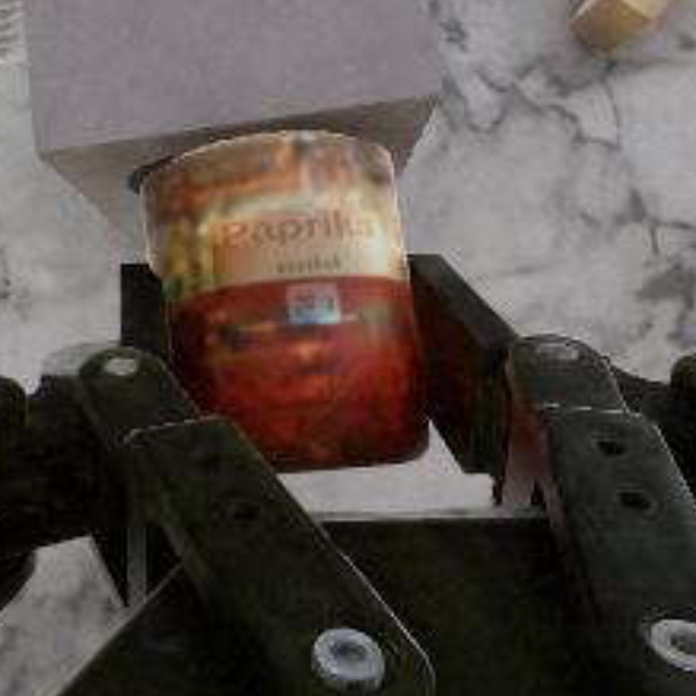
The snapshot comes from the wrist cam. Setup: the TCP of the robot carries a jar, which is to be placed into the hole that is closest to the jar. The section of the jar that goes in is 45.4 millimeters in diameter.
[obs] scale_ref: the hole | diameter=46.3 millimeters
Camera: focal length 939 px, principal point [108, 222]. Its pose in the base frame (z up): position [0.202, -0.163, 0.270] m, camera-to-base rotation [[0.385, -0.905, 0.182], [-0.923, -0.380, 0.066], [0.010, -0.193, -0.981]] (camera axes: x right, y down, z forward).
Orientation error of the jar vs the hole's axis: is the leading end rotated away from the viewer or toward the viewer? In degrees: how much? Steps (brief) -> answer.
If it were straight, the jar would be seen about 77° from end-on
It's seen about 72° from end-on
Its rear end leans 77 - 72 = 5° toward the viewer, so its leading end points away from the viewer
Answer: away, 5°
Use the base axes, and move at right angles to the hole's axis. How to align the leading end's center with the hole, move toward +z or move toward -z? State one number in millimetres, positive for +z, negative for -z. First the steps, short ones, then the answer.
Move to the right ≈ -3.7 mm, along [0.47, -0.86, 0.19]
Move away from the viewer ≈ 12.6 mm, along [0.09, -0.17, -0.98]
z: -3.7 × 0.19 + 12.6 × -0.98 = -13.1 mm
Answer: -13.1
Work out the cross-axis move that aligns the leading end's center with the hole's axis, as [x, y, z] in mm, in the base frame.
[-0.6, 1.1, -13.1]
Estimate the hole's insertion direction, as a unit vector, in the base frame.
[0.88, 0.47, 0.00]
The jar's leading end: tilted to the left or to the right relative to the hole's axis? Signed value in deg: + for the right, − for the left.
0
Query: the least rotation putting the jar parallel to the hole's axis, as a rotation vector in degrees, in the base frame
[2, -4, 1]
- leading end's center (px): [261, 163]
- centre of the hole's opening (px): [243, 171]
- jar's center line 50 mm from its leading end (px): [298, 443]
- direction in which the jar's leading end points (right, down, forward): [-0.08, -0.96, 0.26]
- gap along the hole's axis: 1.9 mm
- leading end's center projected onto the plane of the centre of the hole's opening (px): [260, 153]
